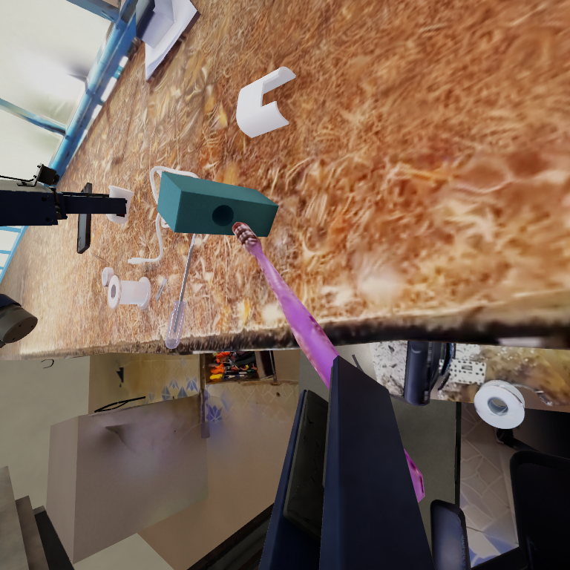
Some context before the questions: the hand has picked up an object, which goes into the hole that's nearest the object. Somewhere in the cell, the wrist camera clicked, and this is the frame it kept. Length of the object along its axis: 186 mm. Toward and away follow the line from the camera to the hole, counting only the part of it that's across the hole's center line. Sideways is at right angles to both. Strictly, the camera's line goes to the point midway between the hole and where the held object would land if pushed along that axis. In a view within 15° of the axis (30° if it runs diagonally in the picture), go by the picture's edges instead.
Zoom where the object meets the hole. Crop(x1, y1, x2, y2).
crop(180, 160, 280, 260)
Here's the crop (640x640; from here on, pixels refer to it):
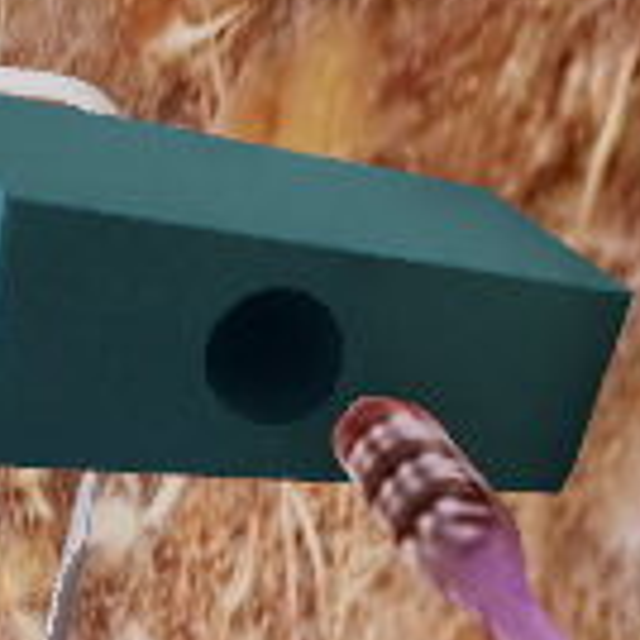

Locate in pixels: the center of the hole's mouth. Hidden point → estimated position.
(275, 360)

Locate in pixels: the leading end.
(374, 420)

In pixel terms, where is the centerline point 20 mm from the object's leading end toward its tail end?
(437, 515)

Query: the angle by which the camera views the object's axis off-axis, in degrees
38 degrees

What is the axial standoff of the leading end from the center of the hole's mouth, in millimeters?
16.5 mm

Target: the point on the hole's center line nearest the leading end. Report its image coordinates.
(341, 420)

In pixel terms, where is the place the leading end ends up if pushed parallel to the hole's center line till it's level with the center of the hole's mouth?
(308, 360)

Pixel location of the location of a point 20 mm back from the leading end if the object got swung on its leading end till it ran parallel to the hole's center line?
(462, 499)

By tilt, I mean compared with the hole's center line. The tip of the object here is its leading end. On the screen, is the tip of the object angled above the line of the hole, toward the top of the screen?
Yes

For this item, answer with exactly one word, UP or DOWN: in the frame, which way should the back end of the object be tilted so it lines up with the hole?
UP

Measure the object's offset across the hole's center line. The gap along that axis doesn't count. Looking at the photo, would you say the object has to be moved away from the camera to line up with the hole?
No

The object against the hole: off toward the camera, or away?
away

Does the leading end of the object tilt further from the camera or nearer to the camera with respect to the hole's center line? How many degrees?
further, 3 degrees

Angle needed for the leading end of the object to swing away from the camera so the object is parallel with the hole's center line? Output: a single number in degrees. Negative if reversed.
-3
